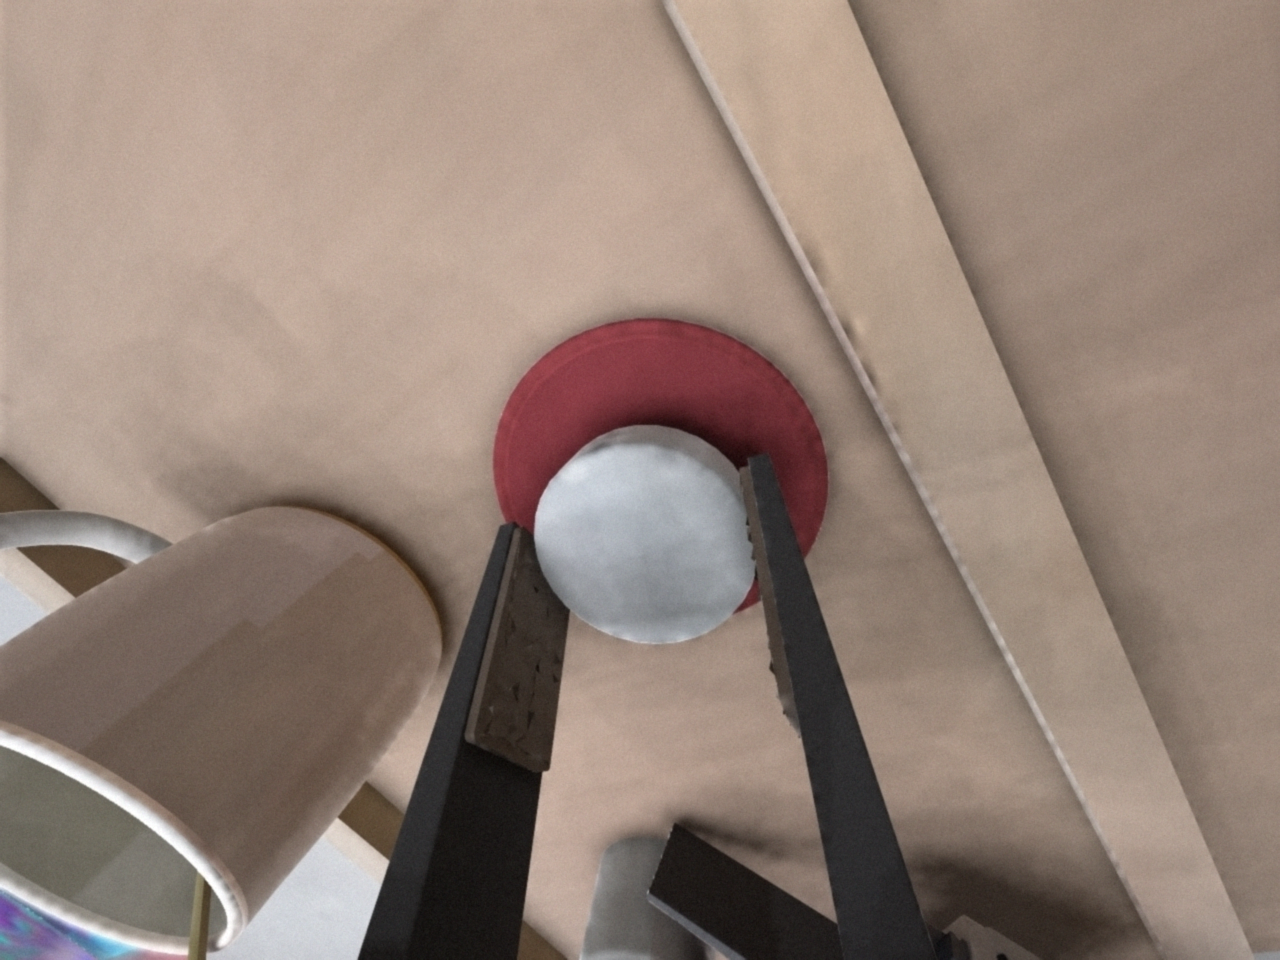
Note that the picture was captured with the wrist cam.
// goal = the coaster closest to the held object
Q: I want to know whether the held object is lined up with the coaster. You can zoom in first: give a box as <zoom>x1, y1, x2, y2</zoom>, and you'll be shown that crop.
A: <zoom>390, 30, 1060, 700</zoom>
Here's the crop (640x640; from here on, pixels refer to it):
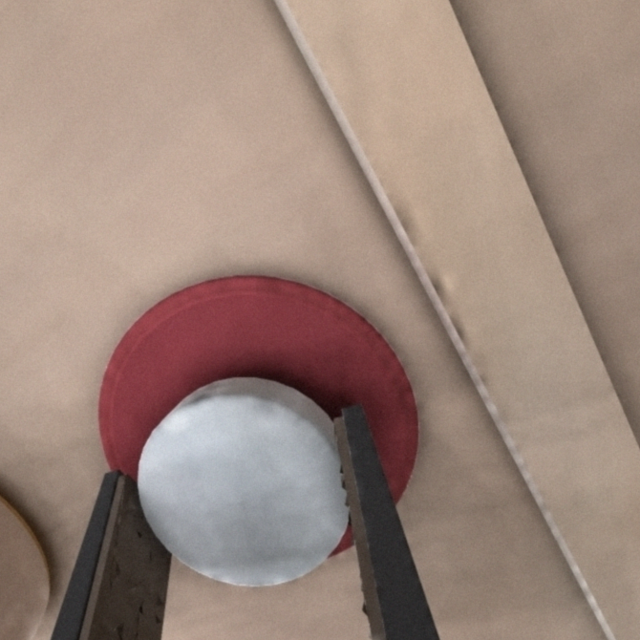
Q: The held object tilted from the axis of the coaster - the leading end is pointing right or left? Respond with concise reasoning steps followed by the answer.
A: Leading end at x=250, y=469
10 mm back along its center line: x=243, y=488
If it were straight, that would be at x=244, y=490
The difference has a component of 1.8 px left
At about 4.22 px/mm, that's 1.8 / 4.22 = 0.4 mm
Its back end leans asin(0.4 / 10) = 2° that way, so its leading end points right
Answer: Right
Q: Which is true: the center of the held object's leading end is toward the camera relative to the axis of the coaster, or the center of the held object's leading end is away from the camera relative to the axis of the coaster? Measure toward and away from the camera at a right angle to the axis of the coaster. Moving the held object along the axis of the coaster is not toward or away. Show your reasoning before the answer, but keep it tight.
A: Leading end at x=250, y=469, coaster at x=249, y=443
Gap along the axis ≈ 11.3 mm
Pushed straight on, it lands at x=256, y=449
Its miss has a component of 4.1 px away from the camera
Scale that way ≈ 3.17 px/mm
Offset = 4.1 / 3.17 = 1.3 mm
Answer: Away
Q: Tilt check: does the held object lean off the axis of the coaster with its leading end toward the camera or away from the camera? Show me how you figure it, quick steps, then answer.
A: If it were straight, the held object would be seen about 31° from end-on
It's seen about 28° from end-on
Its back end leans 31 - 28 = 3° toward the camera, so its leading end points away from the camera
Answer: Away
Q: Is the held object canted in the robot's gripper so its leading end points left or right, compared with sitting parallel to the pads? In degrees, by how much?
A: 0 degrees
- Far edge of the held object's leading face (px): x=227, y=544
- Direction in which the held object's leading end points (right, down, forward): [0.19, -0.36, 0.91]
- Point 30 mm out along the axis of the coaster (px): x=230, y=504
